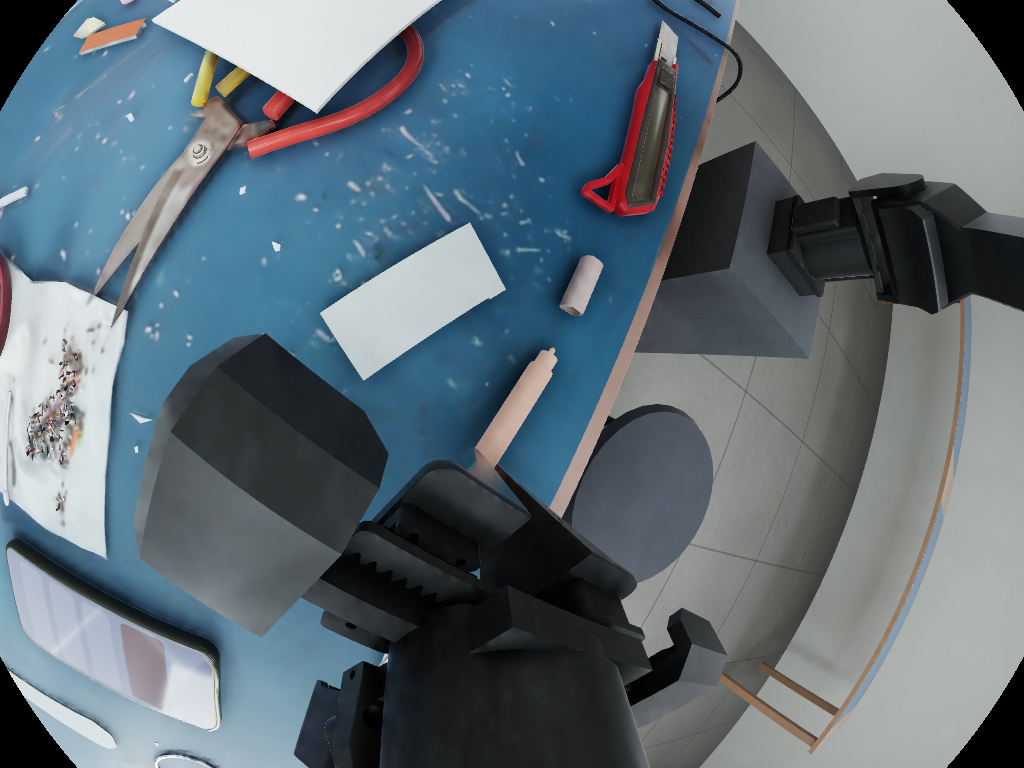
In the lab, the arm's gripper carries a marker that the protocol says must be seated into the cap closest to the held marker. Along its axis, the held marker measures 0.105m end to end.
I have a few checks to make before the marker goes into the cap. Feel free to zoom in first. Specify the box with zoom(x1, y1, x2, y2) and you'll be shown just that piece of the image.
zoom(480, 290, 630, 440)
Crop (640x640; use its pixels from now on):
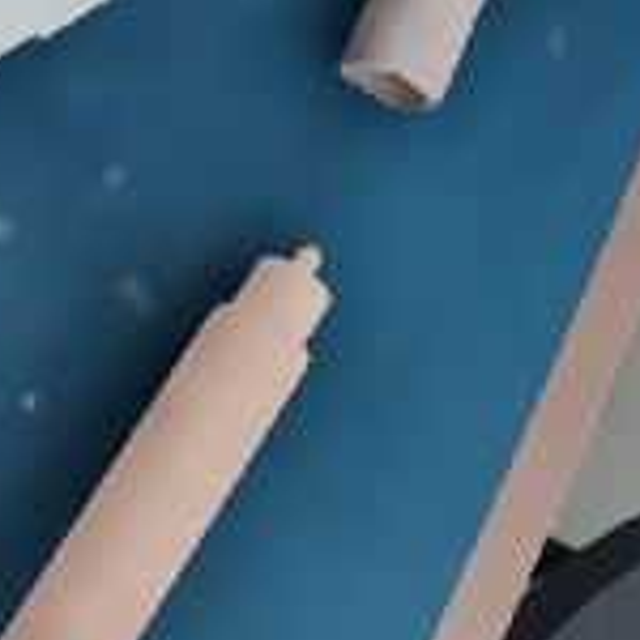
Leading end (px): (315, 248)
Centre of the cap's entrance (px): (387, 86)
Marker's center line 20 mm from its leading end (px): (225, 391)
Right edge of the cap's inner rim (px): (427, 104)
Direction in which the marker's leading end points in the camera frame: [0.52, -0.80, 0.30]
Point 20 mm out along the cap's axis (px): (317, 244)
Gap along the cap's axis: 20.1 mm
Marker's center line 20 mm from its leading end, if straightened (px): (242, 411)
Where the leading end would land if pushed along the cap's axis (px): (385, 91)
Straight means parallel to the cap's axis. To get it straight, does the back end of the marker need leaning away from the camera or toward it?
Away from the camera
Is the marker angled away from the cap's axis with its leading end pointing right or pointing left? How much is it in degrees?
7.2° right
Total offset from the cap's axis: 2.1 mm
